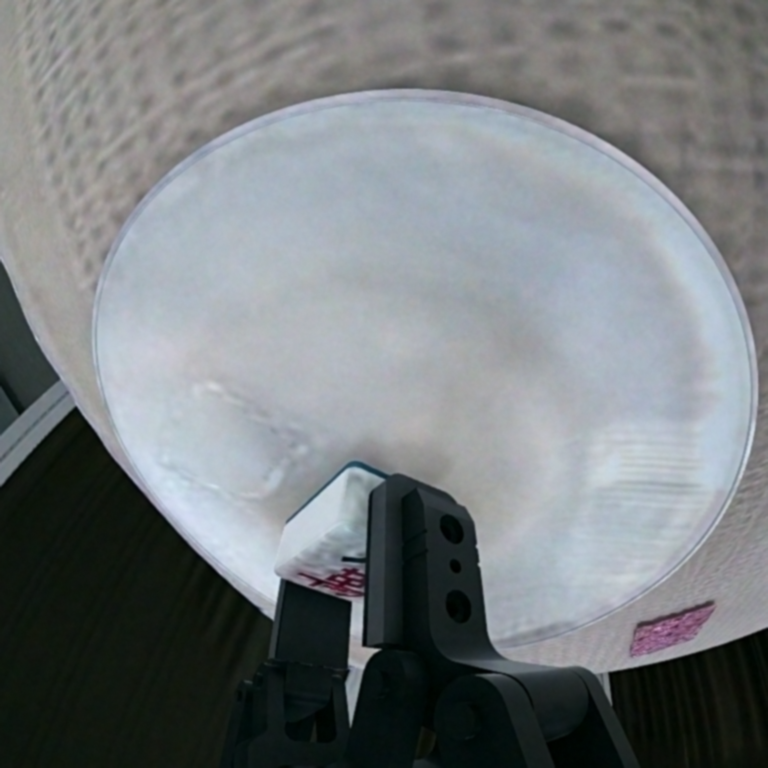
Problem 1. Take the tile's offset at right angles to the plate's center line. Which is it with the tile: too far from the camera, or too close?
Too far from the camera, 1 mm.

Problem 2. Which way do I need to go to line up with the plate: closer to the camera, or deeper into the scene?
Closer to the camera.

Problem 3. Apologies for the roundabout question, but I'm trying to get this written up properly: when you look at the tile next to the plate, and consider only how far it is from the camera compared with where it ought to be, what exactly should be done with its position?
Move it closer to the camera

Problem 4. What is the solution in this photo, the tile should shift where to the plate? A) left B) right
B

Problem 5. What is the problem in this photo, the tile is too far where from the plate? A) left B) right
A

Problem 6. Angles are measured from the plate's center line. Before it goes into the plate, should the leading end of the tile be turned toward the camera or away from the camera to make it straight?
away

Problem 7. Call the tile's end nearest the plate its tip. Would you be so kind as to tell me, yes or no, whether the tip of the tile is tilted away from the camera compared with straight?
No

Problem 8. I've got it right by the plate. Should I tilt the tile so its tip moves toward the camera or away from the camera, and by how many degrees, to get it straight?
Tip away from the camera, 2°

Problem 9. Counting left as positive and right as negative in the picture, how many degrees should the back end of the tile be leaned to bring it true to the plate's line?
7°

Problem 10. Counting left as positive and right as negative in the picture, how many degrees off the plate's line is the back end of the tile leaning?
-7°
